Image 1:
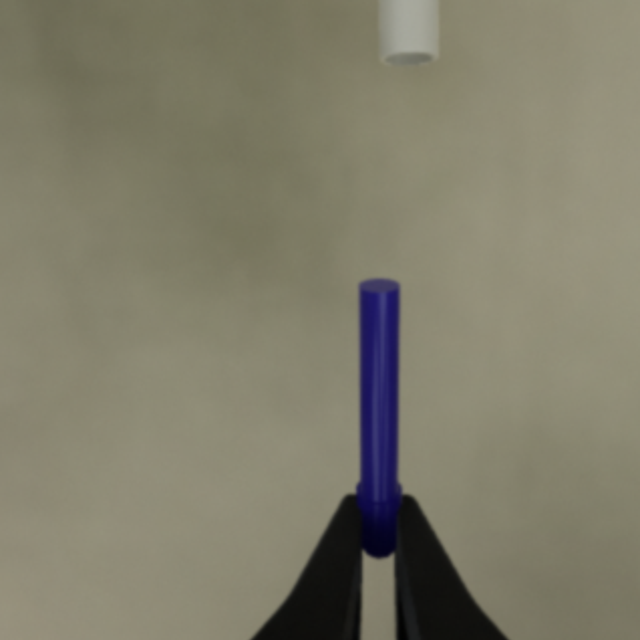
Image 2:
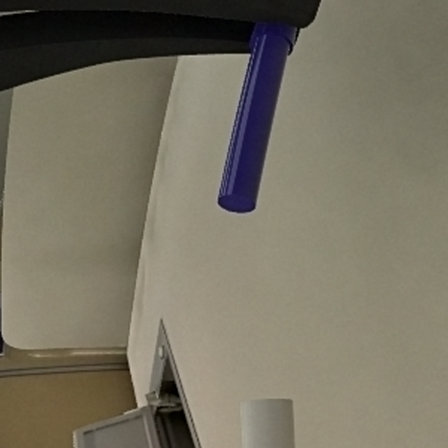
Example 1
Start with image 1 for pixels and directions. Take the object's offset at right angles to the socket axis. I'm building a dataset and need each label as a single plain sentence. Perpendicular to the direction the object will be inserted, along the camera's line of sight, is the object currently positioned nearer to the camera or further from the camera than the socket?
It is positioned nearer to the camera.
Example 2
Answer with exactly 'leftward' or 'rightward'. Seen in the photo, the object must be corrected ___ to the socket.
rightward
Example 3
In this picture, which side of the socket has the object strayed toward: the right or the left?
It has strayed toward the left.
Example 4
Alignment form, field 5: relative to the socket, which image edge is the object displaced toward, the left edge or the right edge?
Left edge
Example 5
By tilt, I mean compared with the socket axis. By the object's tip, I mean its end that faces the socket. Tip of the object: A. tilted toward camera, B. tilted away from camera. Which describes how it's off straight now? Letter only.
A
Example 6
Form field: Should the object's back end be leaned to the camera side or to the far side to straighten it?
The back end should be leaned 11° to the camera side.
